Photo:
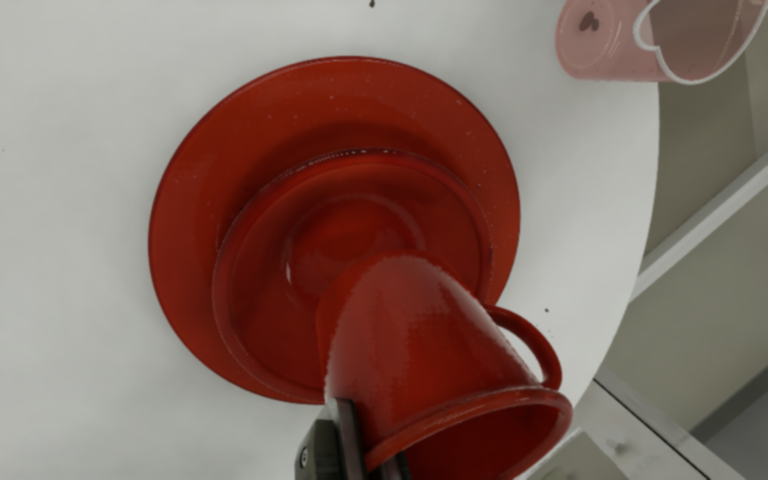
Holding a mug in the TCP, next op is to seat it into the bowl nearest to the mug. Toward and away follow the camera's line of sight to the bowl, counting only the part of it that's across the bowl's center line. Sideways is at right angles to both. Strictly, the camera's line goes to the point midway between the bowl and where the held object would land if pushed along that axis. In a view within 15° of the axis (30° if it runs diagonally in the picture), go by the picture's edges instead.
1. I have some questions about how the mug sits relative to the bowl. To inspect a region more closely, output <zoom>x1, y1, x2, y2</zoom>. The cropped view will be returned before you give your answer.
<zoom>170, 20, 630, 480</zoom>
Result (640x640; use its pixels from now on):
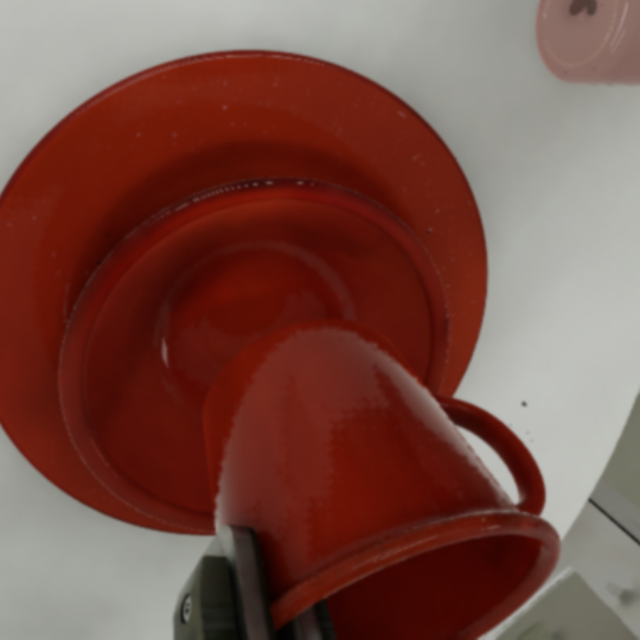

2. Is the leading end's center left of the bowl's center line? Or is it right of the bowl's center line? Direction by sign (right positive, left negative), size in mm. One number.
6.4

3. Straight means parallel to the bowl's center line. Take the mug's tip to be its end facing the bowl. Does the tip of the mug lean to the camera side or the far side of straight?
It leans to the camera side, by 13°.

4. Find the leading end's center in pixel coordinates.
[304, 397]

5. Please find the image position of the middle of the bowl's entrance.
[278, 380]

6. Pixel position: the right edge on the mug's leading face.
[395, 356]

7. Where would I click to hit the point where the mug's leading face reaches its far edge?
[331, 448]

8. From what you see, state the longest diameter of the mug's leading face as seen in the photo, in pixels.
202

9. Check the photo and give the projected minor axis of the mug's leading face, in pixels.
133

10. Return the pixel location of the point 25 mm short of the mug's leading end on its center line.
[326, 449]

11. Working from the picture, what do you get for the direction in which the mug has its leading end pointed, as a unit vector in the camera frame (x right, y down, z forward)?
[-0.28, -0.57, 0.77]

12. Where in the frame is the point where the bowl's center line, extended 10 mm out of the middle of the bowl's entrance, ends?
[284, 393]

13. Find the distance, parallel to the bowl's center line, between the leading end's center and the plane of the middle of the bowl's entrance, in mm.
17.2 mm

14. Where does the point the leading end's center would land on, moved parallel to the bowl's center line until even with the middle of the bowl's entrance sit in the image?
[293, 375]
